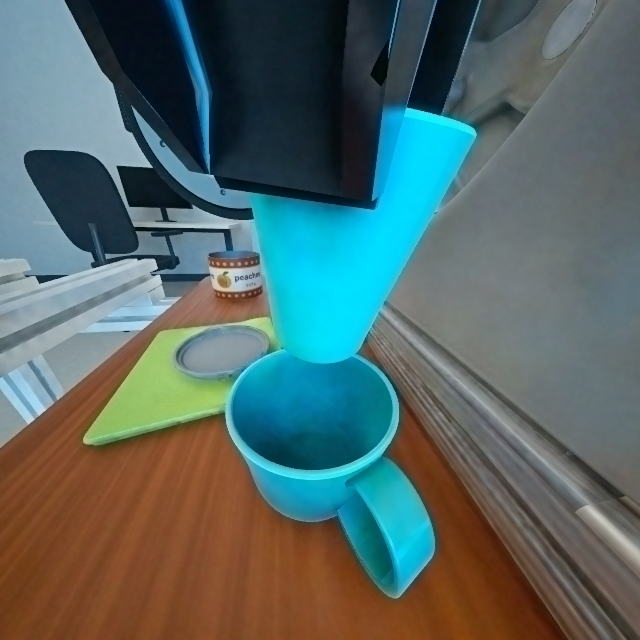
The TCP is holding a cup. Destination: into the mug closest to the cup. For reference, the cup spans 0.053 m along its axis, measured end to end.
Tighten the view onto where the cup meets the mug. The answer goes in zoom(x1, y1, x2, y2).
zoom(230, 200, 620, 590)
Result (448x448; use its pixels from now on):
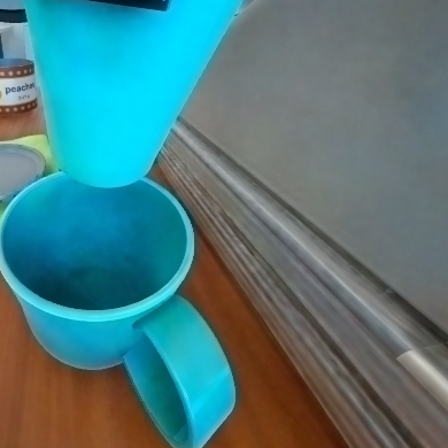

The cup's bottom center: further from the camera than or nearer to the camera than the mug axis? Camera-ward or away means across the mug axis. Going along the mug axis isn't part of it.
further

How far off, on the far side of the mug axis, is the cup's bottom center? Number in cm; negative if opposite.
0.6

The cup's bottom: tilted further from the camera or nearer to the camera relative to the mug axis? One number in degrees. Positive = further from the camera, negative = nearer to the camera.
14

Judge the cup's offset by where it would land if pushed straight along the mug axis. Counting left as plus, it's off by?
-1 mm

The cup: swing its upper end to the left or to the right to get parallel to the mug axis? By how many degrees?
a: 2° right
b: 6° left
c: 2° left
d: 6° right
b

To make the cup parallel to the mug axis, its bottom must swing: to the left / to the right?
right

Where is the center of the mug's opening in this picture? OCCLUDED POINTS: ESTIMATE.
(96, 216)

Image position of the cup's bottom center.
(102, 149)

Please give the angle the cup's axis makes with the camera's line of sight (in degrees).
48

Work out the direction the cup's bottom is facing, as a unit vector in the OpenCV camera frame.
[-0.12, 0.76, 0.63]

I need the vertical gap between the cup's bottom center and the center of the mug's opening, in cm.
2.0

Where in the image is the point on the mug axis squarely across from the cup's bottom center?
(97, 159)

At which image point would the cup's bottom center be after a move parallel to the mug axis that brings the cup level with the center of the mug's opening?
(100, 203)

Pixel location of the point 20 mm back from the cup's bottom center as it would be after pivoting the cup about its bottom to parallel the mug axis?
(104, 81)
